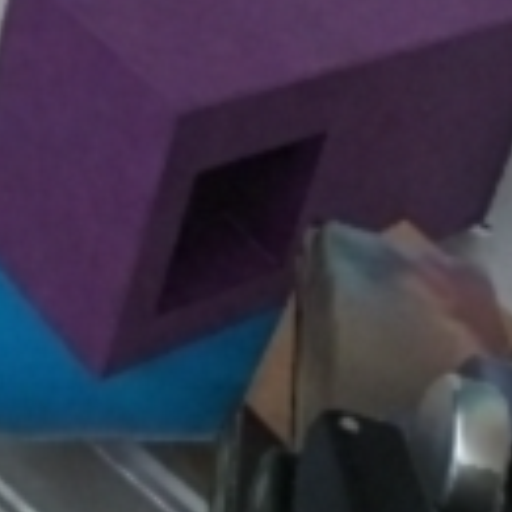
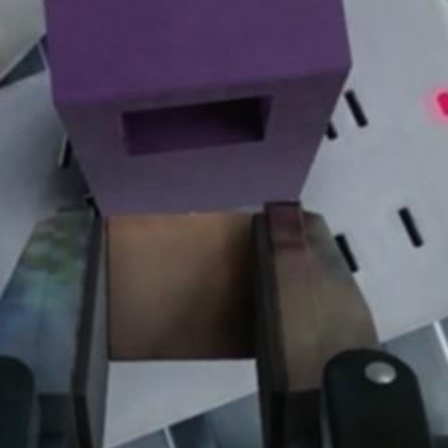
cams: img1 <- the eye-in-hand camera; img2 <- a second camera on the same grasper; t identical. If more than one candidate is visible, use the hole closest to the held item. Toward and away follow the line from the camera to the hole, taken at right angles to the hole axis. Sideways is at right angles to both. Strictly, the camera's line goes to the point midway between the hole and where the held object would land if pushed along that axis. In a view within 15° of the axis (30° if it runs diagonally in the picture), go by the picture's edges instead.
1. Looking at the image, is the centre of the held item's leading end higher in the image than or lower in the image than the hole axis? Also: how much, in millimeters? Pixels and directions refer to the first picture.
lower, 0.4 mm

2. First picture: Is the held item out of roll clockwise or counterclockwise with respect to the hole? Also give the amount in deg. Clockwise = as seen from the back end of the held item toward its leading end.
0.0 deg

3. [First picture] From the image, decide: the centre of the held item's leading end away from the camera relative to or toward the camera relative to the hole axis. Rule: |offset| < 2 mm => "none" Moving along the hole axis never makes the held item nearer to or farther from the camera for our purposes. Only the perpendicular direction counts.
away

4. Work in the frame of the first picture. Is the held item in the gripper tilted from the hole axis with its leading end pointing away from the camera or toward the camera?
toward

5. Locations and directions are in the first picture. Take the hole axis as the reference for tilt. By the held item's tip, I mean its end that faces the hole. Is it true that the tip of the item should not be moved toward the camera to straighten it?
Yes
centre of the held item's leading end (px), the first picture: (325, 307)
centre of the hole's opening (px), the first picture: (242, 223)
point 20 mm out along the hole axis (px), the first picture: (359, 335)
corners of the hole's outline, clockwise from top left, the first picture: (196, 172), (329, 130), (282, 268), (152, 319)
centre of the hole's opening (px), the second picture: (194, 128)
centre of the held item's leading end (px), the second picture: (179, 221)
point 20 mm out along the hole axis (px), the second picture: (211, 266)
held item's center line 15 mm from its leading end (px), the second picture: (181, 327)
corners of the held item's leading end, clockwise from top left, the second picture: (105, 214), (252, 211), (245, 227), (115, 230)
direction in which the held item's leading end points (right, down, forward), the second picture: [-0.01, -1.00, 0.09]
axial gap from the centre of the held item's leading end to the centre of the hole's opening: 12.4 mm
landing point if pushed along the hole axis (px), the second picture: (169, 137)
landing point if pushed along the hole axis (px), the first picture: (254, 239)

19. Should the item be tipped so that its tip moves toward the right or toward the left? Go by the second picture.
Its tip should move toward the left.

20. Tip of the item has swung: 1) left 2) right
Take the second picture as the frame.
2
